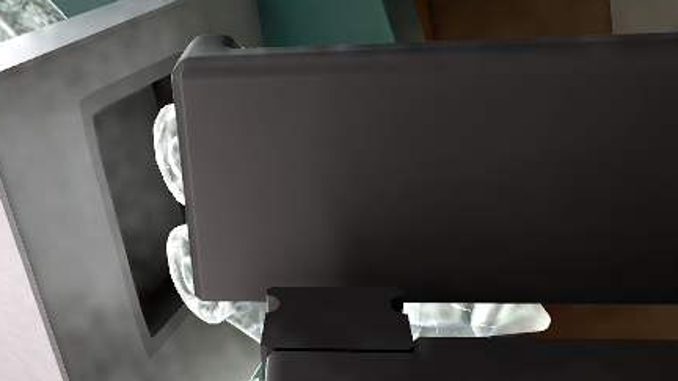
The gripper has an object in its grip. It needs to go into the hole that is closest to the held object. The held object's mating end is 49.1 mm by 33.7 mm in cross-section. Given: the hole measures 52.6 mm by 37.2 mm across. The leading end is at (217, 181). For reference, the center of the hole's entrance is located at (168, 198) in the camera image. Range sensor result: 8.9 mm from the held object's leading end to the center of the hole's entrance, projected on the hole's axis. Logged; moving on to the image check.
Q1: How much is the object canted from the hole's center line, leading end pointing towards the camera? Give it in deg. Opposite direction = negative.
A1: -18

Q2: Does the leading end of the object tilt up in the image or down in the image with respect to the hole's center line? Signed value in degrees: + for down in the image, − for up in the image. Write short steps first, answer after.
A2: Leading end at (217, 181)
50 mm back along its center line: (398, 255)
If it were straight, that would be at (442, 190)
The difference has a component of 64.9 px down in the image
At about 5.4 px/mm, that's 64.9 / 5.4 = 12.0 mm
Its back end leans asin(12.0 / 50) = 14° that way, so its leading end points up in the image
Answer: -14

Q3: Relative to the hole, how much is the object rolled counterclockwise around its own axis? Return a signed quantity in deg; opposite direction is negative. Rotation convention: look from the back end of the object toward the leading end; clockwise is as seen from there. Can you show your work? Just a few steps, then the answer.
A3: Across its leading end, its midline runs from (210, 103) to (223, 252)
Matched to the hole, that would run from (207, 104) to (226, 251)
So it's rolled about 3° clockwise
Answer: -3

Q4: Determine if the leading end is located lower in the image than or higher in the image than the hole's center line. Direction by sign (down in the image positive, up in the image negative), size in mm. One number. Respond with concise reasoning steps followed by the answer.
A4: Leading end at (217, 181), hole at (168, 198)
Gap along the axis ≈ 8.9 mm
Pushed straight in, it lands at (184, 180)
Its miss has a component of 18.3 px up in the image
Scale that way ≈ 4.33 px/mm
Offset = 18.3 / 4.33 = 4.2 mm
Answer: -4.2

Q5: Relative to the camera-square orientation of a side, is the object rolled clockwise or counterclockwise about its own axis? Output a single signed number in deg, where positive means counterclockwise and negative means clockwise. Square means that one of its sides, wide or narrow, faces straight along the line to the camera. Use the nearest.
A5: 35

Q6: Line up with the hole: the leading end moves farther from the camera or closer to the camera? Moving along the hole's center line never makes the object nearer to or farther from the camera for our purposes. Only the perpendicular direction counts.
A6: closer

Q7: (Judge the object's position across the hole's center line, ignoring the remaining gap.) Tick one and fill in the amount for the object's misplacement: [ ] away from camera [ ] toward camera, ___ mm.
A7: Away from camera, 6.5 mm
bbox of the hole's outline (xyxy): [88, 62, 226, 341]
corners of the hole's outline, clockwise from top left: (88, 116), (186, 62), (226, 257), (149, 341)
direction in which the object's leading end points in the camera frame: [-0.65, -0.28, 0.70]
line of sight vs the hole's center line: 56°
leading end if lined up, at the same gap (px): (202, 200)
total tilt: 23°
